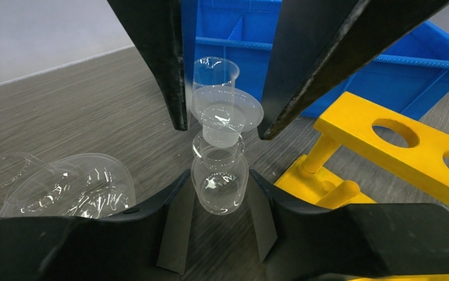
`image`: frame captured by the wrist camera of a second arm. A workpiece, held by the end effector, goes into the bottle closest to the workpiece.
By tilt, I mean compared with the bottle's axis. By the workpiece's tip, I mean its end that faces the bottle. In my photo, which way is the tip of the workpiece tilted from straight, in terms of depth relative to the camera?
Toward the camera

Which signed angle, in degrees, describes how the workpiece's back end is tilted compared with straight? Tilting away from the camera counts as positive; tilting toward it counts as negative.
+7°

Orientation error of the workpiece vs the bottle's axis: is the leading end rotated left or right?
Left

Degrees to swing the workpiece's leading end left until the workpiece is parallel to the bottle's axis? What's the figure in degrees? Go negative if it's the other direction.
-11

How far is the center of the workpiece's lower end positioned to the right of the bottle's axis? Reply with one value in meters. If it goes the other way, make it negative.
+0.002

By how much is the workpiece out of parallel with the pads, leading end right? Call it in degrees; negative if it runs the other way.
0

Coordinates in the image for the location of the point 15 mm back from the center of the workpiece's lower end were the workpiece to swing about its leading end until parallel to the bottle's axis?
(219, 116)

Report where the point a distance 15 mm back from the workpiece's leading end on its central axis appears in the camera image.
(225, 114)

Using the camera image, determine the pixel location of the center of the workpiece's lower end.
(220, 135)

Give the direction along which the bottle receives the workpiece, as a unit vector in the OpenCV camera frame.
[0.01, 0.62, 0.78]

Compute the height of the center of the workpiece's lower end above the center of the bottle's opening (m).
0.006 m

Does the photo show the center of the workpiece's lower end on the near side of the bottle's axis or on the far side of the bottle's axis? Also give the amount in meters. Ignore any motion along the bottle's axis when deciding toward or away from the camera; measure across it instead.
Far side, 0.001 m

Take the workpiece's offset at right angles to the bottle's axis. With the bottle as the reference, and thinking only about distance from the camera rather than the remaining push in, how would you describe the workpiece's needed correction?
Closer to the camera

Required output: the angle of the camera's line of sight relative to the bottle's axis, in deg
38°

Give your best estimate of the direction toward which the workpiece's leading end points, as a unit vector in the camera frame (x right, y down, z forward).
[-0.18, 0.72, 0.67]

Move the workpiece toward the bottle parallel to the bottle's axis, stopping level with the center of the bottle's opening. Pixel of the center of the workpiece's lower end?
(220, 141)

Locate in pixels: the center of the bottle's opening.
(218, 143)
